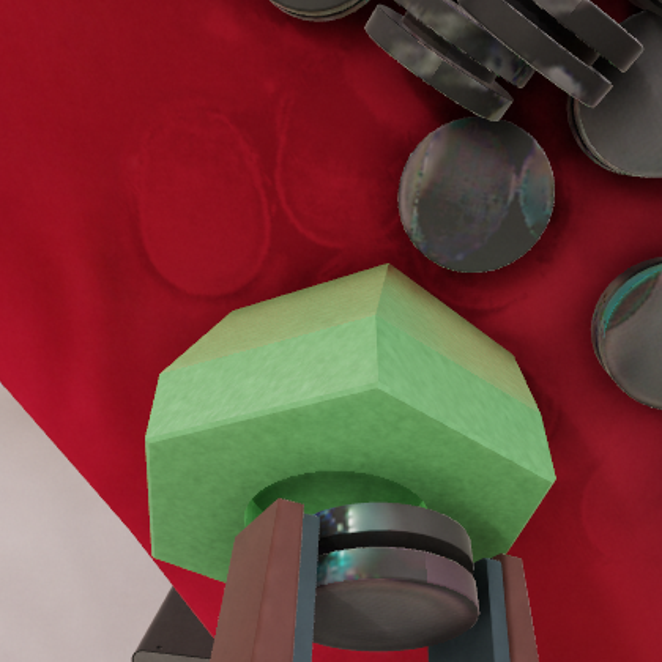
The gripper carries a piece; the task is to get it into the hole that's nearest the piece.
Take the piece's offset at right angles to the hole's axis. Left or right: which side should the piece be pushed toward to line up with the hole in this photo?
left
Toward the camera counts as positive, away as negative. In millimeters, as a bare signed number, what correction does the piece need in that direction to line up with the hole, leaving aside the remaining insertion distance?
-6
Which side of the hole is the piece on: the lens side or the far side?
the lens side
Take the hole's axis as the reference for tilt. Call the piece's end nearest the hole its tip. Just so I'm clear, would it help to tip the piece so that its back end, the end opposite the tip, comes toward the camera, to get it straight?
Yes
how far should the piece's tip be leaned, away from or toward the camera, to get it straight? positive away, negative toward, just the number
+3°
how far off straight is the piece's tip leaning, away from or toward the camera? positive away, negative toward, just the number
-3°
